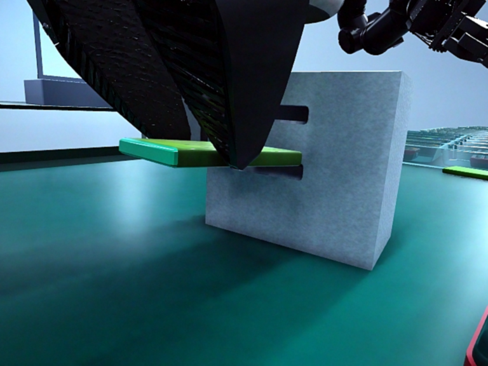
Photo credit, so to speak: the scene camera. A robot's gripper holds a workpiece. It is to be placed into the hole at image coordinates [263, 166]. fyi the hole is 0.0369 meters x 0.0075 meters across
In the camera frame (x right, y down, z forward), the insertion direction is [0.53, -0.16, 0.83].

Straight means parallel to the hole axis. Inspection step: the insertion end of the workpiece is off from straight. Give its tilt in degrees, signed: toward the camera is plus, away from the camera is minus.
14°
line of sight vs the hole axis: 29°
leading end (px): [269, 153]
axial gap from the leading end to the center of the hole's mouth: 7 mm

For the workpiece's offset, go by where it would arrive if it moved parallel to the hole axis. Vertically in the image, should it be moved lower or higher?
Lower
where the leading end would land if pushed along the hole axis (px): [276, 152]

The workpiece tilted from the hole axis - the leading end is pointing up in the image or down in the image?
down

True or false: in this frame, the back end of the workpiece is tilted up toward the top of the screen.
True
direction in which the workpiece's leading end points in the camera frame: [0.73, -0.05, 0.68]
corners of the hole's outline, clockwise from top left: [229, 153], [303, 163], [302, 181], [229, 168]
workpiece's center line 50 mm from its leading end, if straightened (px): [188, 169]

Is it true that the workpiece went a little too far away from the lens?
No

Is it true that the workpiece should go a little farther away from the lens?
Yes
